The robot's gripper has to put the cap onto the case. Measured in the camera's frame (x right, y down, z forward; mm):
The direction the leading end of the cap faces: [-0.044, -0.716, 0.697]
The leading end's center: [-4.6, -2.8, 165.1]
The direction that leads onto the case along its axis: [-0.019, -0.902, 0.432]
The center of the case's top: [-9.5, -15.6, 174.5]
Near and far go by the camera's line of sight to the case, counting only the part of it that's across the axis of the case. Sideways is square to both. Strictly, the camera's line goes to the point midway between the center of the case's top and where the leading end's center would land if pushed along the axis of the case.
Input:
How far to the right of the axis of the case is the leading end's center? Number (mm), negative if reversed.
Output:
+4.5
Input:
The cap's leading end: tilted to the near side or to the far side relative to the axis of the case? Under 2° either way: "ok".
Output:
Far side
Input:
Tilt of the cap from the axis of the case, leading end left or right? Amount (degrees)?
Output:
1° left
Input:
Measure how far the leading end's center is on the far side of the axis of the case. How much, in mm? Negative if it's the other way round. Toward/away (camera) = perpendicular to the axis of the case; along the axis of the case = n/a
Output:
-3.2
